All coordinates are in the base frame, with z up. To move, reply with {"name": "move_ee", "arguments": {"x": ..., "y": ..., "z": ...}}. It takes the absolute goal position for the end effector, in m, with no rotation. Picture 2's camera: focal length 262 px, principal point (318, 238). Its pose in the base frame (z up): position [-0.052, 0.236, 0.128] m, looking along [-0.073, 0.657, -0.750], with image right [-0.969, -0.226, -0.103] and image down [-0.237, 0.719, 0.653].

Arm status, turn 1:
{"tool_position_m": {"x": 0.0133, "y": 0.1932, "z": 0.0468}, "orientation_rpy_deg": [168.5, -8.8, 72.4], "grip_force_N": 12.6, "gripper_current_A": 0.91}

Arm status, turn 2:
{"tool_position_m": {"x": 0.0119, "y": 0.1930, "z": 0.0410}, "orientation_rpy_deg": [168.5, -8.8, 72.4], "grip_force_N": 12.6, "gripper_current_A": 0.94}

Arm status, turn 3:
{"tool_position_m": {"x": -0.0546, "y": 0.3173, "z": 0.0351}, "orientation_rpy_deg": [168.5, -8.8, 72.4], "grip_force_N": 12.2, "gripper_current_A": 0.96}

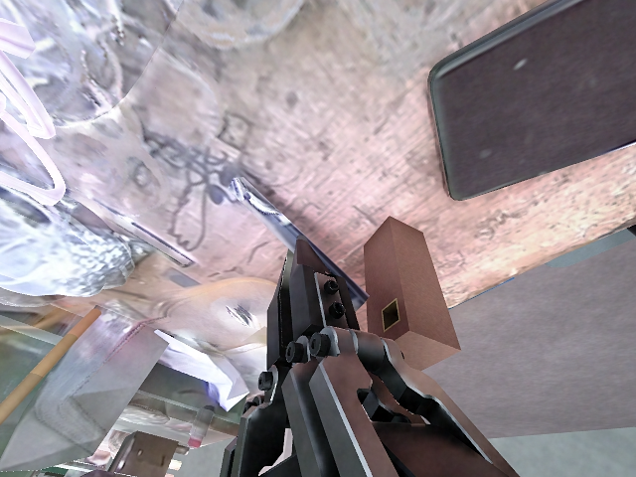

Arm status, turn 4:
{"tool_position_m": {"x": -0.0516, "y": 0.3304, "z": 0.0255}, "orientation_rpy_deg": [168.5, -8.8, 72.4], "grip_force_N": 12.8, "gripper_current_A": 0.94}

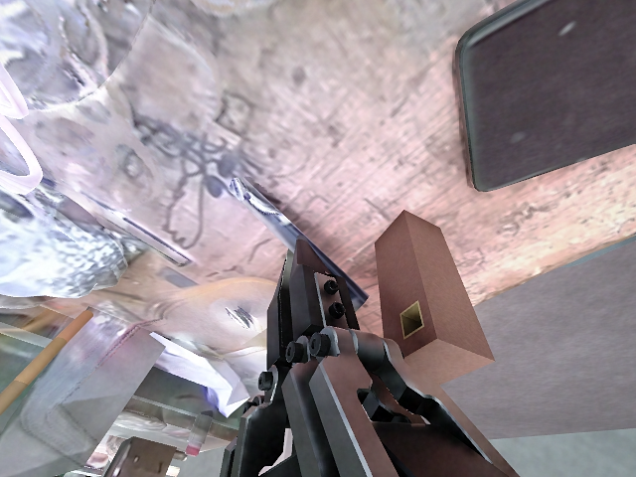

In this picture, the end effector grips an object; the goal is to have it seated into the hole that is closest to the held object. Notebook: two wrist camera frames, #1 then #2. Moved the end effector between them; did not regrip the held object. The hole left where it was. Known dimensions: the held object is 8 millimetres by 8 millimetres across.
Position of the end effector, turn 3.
{"x": -0.0546, "y": 0.3173, "z": 0.0351}
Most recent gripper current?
0.94 A
